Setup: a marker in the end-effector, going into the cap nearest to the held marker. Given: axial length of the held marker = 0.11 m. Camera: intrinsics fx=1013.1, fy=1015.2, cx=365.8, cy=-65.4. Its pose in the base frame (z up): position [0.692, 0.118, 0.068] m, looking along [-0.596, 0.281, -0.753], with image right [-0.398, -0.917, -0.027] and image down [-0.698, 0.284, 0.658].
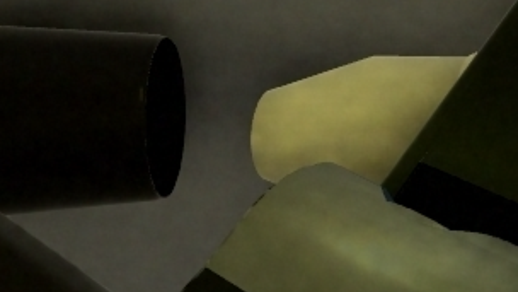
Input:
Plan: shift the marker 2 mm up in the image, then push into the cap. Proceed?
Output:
No. Swing the marker's back end 3° up in the image and 16° farther from the camera, pivoting on its leading end. Then make that move, and guide it straight in.
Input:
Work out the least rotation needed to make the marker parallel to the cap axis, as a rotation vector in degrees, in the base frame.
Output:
[11, -4, -10]
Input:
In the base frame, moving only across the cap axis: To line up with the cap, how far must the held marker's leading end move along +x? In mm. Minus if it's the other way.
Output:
1
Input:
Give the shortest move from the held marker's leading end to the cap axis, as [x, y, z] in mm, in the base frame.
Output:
[1.0, -0.3, -1.5]
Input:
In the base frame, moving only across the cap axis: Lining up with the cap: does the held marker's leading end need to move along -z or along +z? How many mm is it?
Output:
-z, 2 mm
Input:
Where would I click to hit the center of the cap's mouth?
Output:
(163, 116)
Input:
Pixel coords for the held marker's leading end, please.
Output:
(270, 134)
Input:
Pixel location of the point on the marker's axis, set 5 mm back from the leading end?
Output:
(321, 136)
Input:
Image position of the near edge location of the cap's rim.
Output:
(141, 116)
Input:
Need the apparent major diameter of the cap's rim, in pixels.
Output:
159 px
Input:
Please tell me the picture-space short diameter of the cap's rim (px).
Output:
41 px
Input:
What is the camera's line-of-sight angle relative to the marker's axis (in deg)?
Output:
65°
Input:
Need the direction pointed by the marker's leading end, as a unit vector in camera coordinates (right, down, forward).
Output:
[-0.94, 0.03, 0.33]
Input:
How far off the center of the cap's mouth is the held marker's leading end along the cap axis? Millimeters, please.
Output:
10 mm
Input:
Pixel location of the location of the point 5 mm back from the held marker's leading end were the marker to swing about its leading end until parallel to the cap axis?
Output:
(324, 133)
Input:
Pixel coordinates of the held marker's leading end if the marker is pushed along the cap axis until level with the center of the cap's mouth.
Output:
(162, 136)
